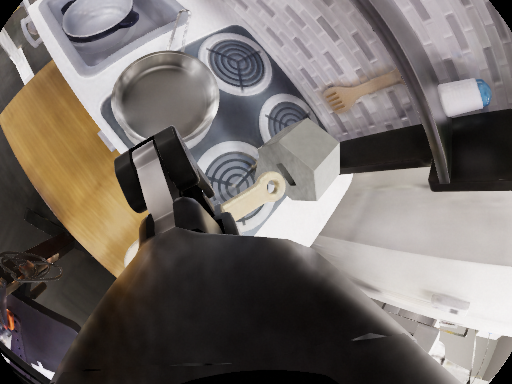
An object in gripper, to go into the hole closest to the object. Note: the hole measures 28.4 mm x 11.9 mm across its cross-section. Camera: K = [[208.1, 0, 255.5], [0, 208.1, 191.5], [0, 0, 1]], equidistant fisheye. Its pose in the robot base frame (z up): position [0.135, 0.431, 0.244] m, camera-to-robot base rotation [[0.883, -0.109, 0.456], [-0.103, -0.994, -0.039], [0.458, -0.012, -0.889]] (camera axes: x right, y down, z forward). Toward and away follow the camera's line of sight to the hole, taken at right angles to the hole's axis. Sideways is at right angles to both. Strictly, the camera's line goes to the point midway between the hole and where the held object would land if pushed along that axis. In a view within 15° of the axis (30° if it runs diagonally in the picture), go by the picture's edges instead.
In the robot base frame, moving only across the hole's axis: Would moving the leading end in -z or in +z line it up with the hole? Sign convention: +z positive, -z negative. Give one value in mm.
-9.1
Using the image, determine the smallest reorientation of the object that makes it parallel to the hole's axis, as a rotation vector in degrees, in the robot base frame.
[-2, 3, 11]
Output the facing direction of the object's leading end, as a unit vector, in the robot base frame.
[0.92, 0.38, 0.06]
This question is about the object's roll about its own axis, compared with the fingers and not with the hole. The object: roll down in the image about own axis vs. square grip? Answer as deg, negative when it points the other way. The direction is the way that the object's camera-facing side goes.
2.7
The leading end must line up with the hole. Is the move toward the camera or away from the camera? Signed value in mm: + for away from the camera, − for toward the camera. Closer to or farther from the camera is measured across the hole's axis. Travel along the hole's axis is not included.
9.5
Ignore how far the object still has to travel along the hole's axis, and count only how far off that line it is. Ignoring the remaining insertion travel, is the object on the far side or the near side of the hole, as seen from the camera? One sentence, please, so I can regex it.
It is on the near side.
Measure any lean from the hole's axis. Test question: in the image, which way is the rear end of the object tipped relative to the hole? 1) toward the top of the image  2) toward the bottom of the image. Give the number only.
1
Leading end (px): [282, 179]
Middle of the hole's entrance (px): [286, 174]
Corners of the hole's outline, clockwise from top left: [275, 164], [282, 162], [297, 185], [290, 185]
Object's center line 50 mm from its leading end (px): [237, 206]
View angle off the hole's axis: 59.7°
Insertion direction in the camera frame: [0.68, -0.64, 0.36]
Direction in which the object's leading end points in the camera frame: [0.81, -0.48, 0.35]
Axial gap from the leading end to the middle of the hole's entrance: 12.7 mm
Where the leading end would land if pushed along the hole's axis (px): [290, 171]
